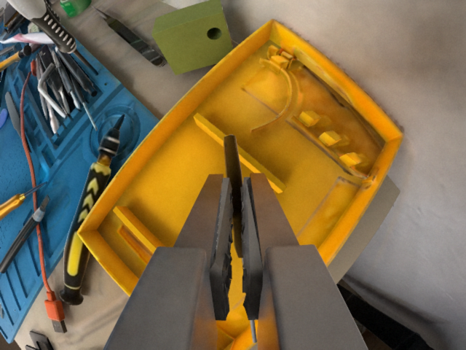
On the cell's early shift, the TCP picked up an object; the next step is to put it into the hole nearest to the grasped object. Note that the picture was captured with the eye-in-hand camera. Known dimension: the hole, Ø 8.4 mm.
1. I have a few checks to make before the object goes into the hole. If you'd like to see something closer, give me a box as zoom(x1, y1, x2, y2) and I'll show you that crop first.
zoom(130, 0, 390, 260)
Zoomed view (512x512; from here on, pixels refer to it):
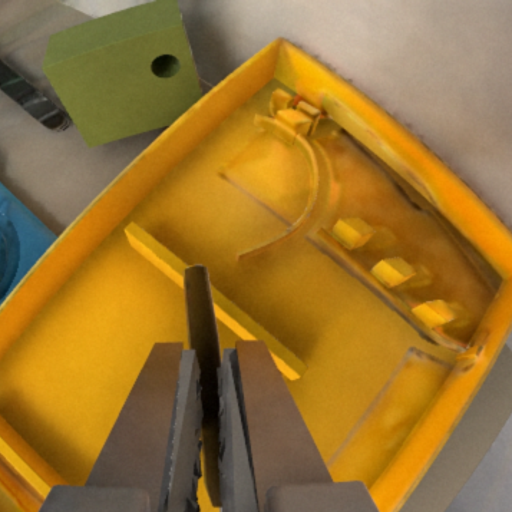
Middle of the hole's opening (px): [165, 66]
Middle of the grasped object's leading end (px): [194, 268]
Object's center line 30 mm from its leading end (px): [215, 434]
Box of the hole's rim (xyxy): [150, 54, 180, 78]
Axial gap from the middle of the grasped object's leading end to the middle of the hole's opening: 71 mm
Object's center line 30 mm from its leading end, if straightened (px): [217, 432]
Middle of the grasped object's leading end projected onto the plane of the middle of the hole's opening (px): [165, 61]
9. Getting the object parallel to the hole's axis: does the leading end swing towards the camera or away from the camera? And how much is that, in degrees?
Away, 10.8 deg
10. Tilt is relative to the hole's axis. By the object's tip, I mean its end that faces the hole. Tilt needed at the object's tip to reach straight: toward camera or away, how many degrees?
Away, 10.8°
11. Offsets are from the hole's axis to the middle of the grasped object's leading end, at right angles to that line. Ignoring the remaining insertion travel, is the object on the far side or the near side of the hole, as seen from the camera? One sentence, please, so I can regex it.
It is on the near side.
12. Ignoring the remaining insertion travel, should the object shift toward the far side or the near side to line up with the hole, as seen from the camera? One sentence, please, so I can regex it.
It should shift toward the far side.
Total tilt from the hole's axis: 10.8 deg
